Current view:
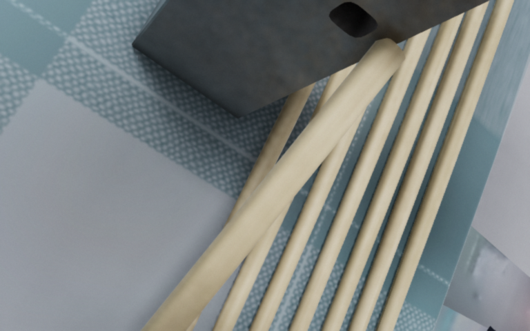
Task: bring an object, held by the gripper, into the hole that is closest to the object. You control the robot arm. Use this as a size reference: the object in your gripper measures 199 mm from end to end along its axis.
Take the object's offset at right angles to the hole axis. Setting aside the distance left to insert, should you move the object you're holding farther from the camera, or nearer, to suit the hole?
Nearer
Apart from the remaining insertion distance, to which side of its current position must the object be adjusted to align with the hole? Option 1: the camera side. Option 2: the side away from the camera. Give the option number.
1
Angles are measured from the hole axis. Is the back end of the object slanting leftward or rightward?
It slants leftward.
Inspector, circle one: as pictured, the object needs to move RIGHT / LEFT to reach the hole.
Left
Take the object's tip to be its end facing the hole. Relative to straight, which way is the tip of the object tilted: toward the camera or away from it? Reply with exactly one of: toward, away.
toward
